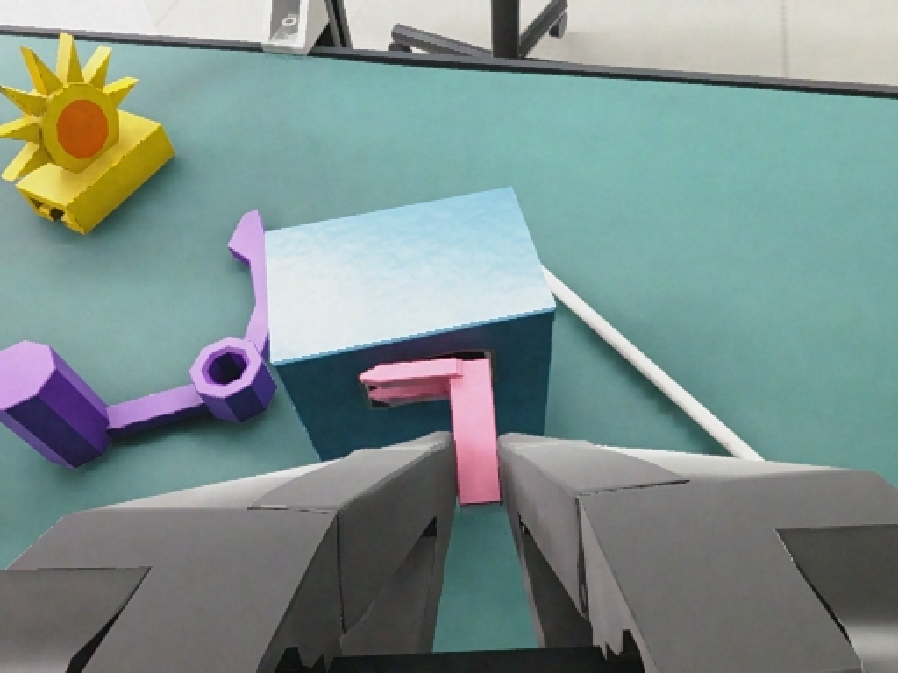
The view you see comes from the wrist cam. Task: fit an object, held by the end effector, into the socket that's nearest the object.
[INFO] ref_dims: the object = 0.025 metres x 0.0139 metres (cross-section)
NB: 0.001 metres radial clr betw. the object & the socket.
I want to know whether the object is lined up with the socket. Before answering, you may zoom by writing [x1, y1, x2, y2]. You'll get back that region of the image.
[270, 220, 550, 500]
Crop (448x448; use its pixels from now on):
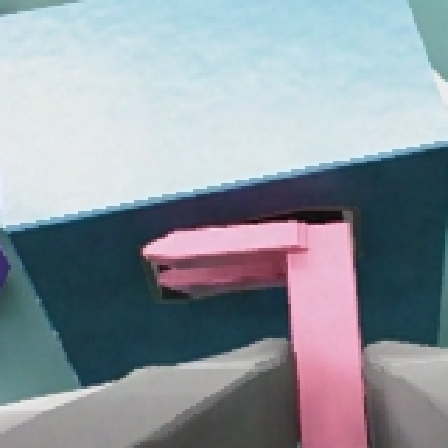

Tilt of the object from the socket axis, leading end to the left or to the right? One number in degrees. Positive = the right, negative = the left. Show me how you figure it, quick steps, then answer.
Leading end at (250, 246)
10 mm back along its center line: (254, 323)
If it were straight, that would be at (264, 314)
The difference has a component of 11.7 px to the left
At about 8.29 px/mm, that's 11.7 / 8.29 = 1.4 mm
Its back end leans asin(1.4 / 10) = 8° that way, so its leading end points to the right
So: 8

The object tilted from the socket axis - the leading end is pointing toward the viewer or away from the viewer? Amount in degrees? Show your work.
If it were straight, the object would be seen about 57° from end-on
It's seen about 69° from end-on
Its back end leans 69 - 57 = 12° away from the viewer, so its leading end points toward the viewer
So: toward, 12°

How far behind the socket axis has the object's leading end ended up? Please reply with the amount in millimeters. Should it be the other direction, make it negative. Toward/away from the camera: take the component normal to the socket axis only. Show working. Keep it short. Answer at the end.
Leading end at (250, 246), socket at (254, 254)
Gap along the axis ≈ 4.1 mm
Pushed straight in, it lands at (245, 219)
Its miss has a component of 36.6 px toward the viewer
Scale that way ≈ 4.3 px/mm
Offset = 36.6 / 4.3 = 8.5 mm
So: -8.5

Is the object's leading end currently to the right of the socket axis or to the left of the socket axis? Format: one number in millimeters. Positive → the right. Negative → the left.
-0.2

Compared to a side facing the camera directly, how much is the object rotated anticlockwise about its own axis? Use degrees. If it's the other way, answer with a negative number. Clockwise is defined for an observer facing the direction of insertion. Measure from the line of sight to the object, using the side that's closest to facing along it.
5

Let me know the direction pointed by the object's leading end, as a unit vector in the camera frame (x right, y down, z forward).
[-0.06, -0.91, 0.41]

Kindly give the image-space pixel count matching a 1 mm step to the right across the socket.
7.5
